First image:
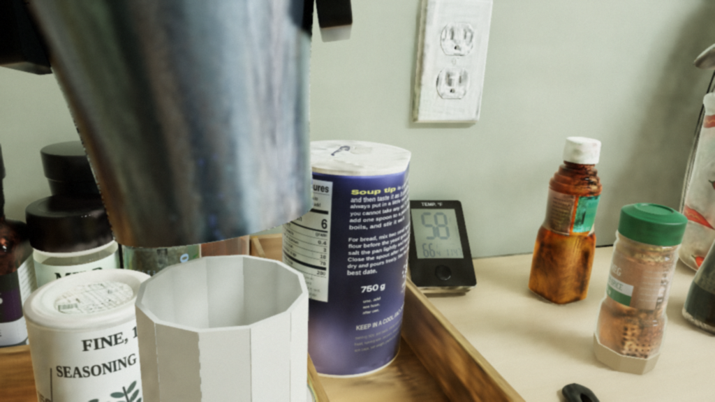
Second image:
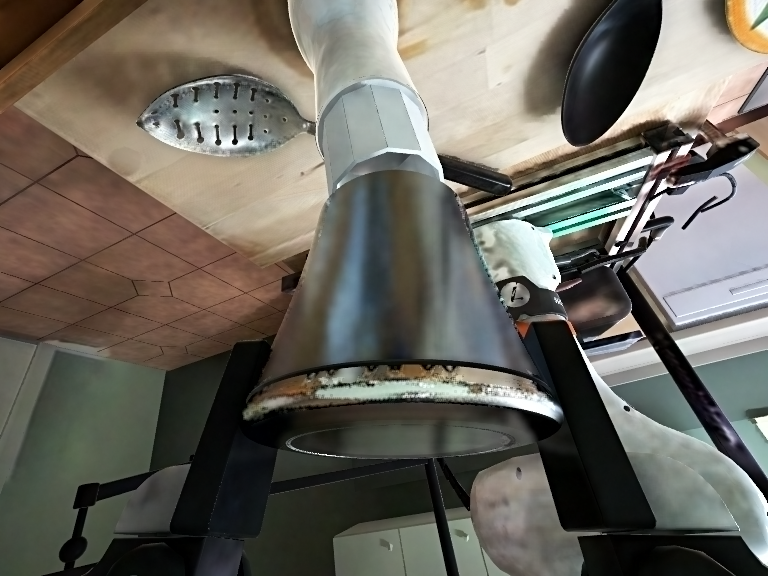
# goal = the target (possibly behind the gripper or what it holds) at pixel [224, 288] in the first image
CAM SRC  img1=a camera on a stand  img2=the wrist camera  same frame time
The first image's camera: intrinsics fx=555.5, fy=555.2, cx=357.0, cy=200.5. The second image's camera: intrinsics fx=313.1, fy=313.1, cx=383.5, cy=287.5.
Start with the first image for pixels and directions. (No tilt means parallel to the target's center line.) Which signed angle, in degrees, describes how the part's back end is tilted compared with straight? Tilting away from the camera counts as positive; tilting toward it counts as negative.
+7°
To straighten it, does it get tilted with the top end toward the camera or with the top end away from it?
Top toward
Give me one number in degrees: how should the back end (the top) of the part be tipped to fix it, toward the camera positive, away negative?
+7°
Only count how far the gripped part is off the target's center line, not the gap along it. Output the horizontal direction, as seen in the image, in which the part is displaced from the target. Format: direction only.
left
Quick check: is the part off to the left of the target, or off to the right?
It's off to the left.
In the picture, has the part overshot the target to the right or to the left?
It has overshot to the left.
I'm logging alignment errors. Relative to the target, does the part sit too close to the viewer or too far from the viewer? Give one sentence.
It sits too far from the viewer.
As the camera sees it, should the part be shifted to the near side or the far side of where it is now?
the near side
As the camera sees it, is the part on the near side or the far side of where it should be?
the far side
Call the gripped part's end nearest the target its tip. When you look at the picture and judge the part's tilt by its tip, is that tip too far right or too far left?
The tip is too far right.
